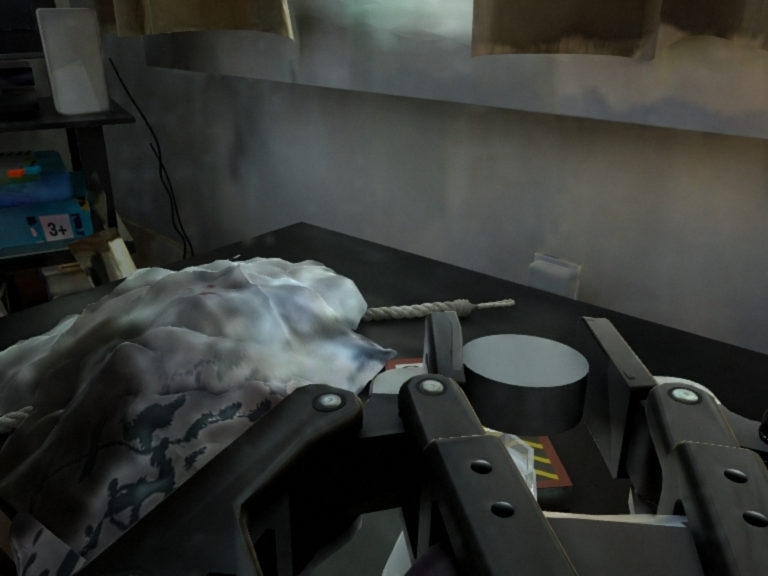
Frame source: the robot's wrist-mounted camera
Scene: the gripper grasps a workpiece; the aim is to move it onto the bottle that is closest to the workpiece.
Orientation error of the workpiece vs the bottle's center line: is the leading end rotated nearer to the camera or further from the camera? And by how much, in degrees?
Nearer, 5°

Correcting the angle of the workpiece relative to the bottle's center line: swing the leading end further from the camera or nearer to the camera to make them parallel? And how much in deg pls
Further, 5°

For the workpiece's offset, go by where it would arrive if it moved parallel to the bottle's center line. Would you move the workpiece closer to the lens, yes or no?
No

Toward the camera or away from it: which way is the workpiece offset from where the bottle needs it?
Toward

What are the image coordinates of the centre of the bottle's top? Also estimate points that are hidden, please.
(489, 453)

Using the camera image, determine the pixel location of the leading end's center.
(518, 404)

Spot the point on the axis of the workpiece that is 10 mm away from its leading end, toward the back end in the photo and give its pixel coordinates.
(522, 366)

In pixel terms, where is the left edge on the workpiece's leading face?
(457, 396)

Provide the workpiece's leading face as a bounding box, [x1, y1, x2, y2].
[457, 376, 582, 436]

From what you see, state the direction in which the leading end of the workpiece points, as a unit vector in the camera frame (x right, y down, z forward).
[-0.02, 0.95, 0.32]

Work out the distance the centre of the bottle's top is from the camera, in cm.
18.3 cm

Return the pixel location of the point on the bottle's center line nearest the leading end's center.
(494, 386)

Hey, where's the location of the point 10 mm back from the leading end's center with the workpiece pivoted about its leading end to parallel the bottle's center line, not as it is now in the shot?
(522, 367)

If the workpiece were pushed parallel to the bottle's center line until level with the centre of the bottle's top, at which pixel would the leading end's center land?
(512, 473)
